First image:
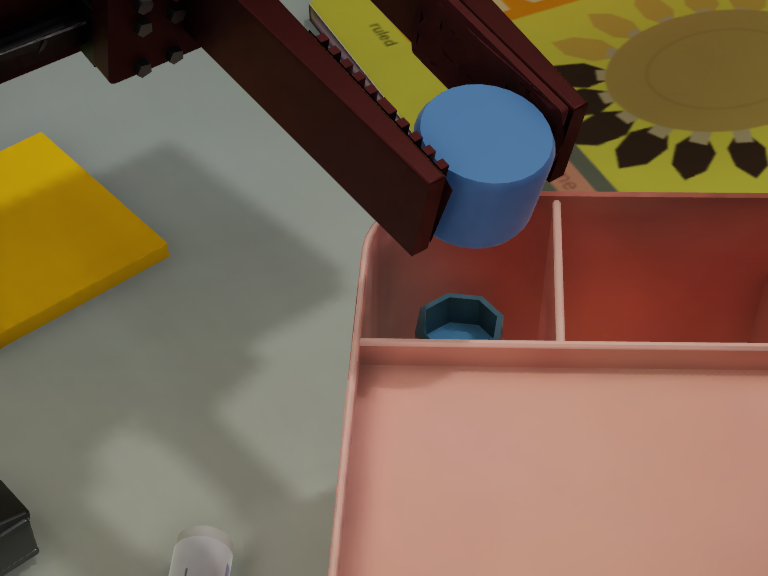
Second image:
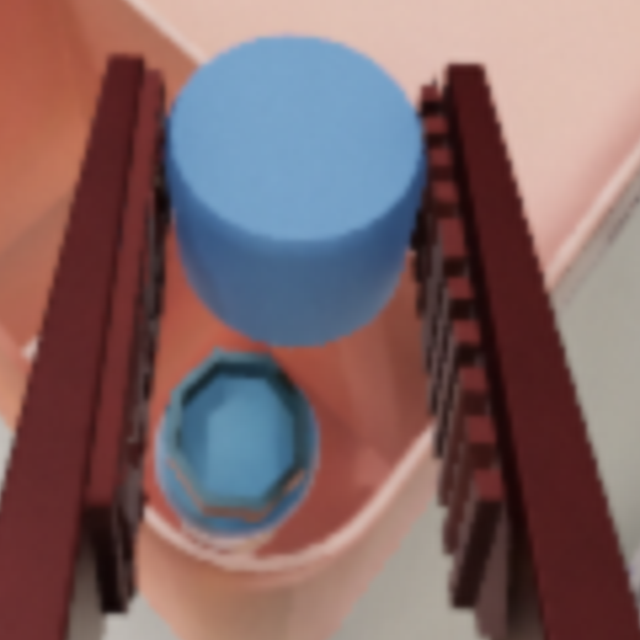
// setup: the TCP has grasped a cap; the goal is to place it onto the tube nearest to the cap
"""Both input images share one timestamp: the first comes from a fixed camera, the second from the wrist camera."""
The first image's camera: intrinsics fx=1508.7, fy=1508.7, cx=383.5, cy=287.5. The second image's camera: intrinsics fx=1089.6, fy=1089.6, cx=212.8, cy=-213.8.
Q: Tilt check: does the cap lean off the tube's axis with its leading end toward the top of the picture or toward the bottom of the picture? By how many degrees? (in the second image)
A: 12° down
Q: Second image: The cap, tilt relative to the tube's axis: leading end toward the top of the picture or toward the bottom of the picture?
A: down
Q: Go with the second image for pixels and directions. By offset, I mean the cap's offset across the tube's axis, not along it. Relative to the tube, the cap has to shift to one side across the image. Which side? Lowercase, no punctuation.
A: left
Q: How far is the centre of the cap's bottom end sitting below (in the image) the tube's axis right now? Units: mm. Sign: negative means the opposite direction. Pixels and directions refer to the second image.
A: -8
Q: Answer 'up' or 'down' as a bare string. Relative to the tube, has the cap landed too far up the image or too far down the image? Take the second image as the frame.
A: up
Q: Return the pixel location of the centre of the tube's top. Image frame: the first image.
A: x=459, y=323
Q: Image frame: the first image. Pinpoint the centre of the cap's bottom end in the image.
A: x=468, y=202
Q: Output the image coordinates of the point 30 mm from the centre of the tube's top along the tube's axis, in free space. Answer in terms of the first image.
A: x=460, y=225
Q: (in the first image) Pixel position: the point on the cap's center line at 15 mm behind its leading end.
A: x=481, y=153
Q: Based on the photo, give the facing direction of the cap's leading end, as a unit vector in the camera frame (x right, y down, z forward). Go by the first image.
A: [-0.12, 0.60, 0.79]
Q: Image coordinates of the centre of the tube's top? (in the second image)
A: x=238, y=425
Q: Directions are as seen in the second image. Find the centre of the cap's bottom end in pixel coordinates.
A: x=290, y=245
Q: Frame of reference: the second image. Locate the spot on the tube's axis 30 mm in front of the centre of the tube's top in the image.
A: x=240, y=361
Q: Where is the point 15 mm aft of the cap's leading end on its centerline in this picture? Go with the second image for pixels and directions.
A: x=293, y=163
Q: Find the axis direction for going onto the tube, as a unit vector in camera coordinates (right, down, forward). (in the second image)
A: [0.01, 0.68, 0.73]
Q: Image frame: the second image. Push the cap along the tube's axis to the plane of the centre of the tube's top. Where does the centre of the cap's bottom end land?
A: x=276, y=361
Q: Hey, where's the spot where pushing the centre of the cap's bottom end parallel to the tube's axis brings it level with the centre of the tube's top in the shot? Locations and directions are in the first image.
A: x=465, y=354
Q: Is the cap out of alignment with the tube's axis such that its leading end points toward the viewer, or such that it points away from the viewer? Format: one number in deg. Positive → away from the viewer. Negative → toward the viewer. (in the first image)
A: 9
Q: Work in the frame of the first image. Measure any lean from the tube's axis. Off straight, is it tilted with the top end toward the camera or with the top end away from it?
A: Top toward
